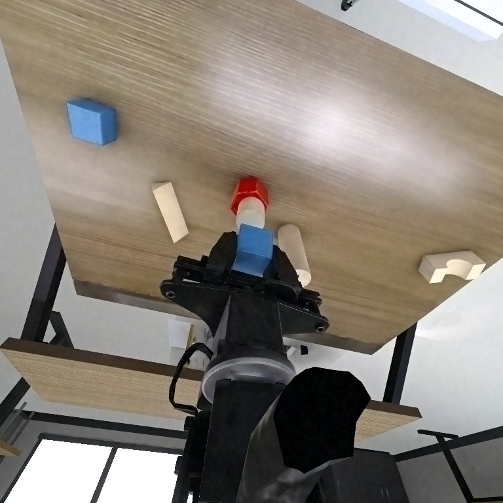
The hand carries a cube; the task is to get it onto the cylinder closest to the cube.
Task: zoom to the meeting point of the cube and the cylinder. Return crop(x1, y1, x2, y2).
crop(200, 170, 310, 280)
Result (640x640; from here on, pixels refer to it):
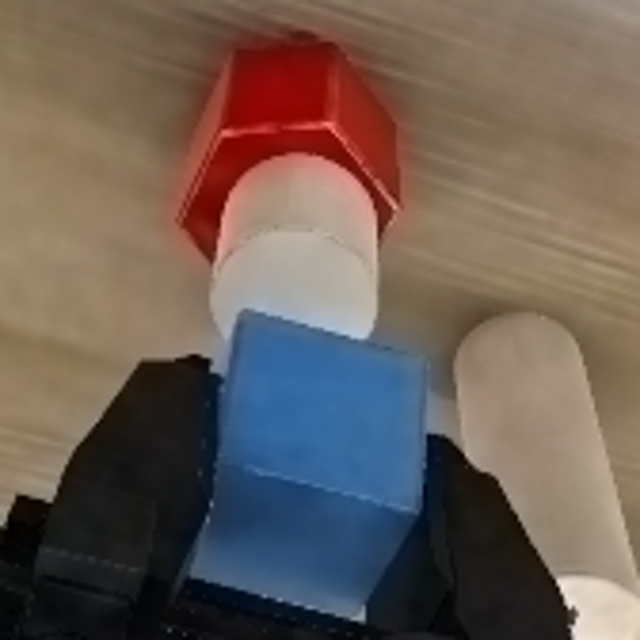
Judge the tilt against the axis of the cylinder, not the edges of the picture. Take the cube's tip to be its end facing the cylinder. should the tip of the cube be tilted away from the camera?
yes
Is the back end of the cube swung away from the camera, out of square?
Yes
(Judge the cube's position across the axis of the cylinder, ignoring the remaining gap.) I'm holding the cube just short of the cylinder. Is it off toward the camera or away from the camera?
It's off toward the camera.
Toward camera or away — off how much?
5.0 mm toward the camera.
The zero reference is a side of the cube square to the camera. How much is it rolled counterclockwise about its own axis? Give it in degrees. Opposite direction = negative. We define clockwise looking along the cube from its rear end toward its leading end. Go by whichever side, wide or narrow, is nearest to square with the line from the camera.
-10
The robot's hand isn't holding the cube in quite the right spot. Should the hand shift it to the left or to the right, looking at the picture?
It should shift it to the left.
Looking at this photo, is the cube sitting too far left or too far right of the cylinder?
It's sitting too far right.
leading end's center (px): (310, 391)
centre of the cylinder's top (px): (293, 304)
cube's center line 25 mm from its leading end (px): (290, 524)
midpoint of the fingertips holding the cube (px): (296, 463)
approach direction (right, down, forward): [0.04, -0.62, 0.78]
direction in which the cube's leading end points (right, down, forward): [0.11, -0.78, 0.62]
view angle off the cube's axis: 48 deg
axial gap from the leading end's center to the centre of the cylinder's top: 32.9 mm
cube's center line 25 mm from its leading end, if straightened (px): (303, 497)
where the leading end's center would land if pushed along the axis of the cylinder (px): (317, 280)
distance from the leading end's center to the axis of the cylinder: 6.2 mm
